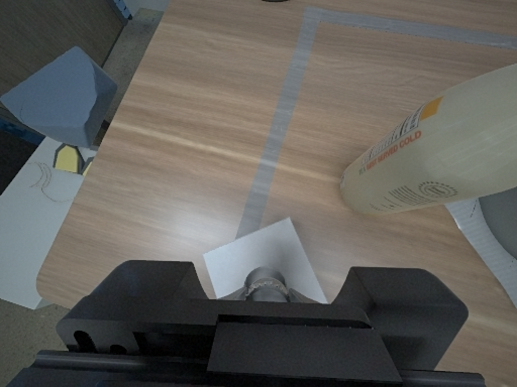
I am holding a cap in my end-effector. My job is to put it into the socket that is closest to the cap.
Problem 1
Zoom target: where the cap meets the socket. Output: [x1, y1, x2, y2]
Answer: [200, 230, 310, 340]
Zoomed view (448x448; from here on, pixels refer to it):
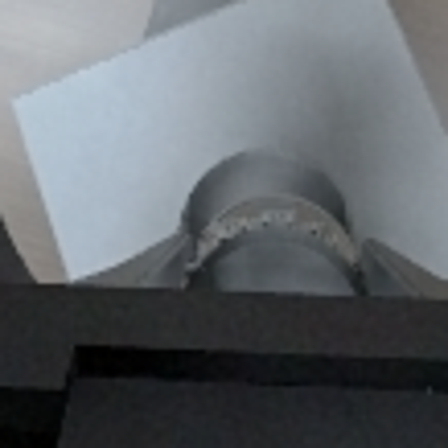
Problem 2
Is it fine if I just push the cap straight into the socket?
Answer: No. Move the cap 0.002 m to the left and 0.004 m toward the top of the picture. Then guide it straight in.
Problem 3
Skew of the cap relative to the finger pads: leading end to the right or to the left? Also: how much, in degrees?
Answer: Hard to tell from this view: somewhere between 17° left and 20° right. A closer look or another angle would help.
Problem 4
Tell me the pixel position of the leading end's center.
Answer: (275, 283)
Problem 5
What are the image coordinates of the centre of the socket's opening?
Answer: (265, 242)
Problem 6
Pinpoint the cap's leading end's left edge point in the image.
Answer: (189, 282)
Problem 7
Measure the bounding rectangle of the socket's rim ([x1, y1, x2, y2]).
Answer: [177, 149, 355, 341]
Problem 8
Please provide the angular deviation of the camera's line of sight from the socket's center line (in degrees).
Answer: 14°
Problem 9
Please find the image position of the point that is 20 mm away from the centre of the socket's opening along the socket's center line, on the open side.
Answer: (264, 272)
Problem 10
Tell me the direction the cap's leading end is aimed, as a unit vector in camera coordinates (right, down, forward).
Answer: [0.04, 0.24, 0.97]
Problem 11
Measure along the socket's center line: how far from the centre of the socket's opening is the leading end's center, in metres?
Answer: Can't tell exactly when looking along the axis: about 0.001 to 0.020 m. A side view would help.
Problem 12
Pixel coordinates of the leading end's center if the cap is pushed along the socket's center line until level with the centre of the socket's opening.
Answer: (275, 262)
